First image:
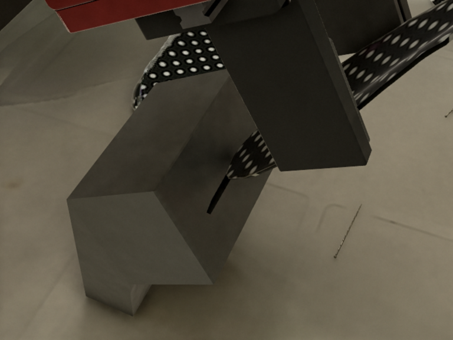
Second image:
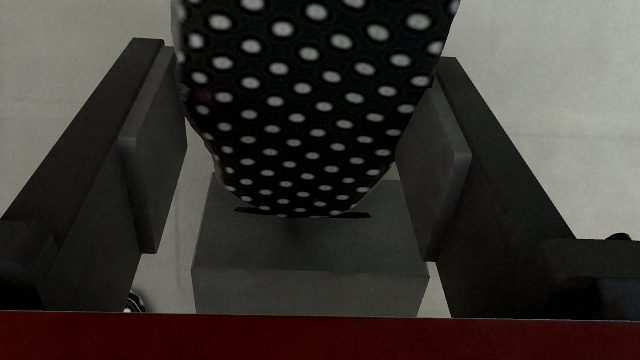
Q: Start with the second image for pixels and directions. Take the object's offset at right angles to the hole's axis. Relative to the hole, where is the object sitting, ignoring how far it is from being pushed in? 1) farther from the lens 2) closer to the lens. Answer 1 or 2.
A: 2

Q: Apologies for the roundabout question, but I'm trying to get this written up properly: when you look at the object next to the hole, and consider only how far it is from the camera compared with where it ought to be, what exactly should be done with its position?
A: Move it farther from the camera

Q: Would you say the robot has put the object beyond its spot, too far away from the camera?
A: No

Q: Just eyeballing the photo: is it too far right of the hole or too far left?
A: It's too far left.

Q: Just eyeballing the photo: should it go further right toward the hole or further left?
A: It should go further right.

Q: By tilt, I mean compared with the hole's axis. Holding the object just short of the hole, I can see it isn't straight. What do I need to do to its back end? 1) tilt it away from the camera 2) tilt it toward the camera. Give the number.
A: 1

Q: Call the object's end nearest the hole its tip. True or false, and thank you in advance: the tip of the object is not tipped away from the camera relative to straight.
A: False
